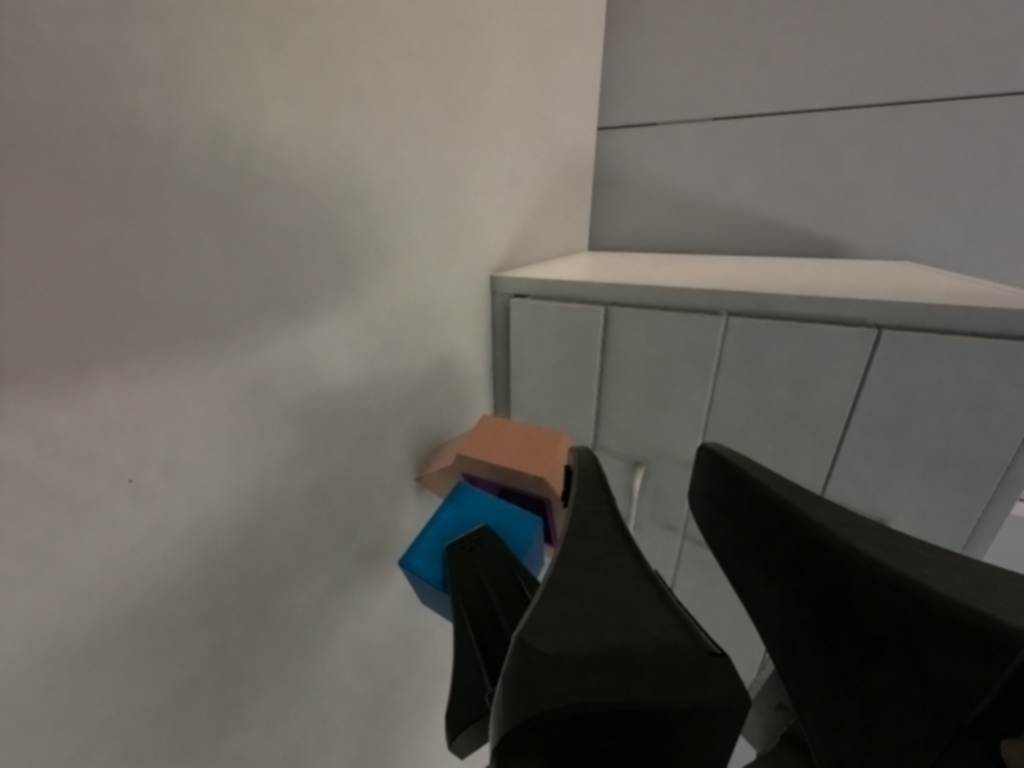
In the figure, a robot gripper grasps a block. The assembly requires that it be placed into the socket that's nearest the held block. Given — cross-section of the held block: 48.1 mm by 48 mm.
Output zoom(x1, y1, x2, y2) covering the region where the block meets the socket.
zoom(350, 340, 670, 660)
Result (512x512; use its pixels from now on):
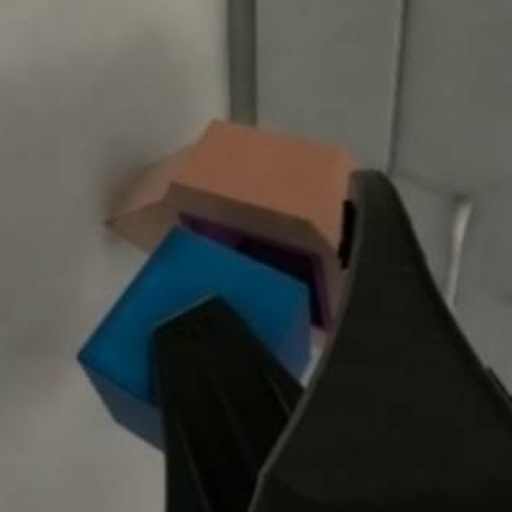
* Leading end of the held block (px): (245, 291)
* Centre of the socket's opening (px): (258, 275)
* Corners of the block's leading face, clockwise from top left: (173, 221), (309, 284), (313, 357), (195, 297)
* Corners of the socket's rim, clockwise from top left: (188, 219), (311, 257), (324, 328), (214, 289)
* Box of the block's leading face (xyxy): [173, 221, 313, 357]
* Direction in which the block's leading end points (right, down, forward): [0.49, -0.61, 0.62]
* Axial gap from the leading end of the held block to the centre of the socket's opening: 19.3 mm
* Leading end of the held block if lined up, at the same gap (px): (235, 320)
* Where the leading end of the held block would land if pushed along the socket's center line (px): (269, 243)

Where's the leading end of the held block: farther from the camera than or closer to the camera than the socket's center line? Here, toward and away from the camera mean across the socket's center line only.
Closer

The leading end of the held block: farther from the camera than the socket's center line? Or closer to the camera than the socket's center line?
Closer

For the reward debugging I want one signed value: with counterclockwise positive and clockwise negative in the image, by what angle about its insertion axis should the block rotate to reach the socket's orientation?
4.6°

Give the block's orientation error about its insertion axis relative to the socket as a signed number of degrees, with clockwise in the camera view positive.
4.6°

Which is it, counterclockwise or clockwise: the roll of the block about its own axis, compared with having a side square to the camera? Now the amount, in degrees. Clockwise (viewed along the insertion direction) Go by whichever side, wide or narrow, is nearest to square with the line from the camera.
19.8 deg counterclockwise
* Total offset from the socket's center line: 26.3 mm
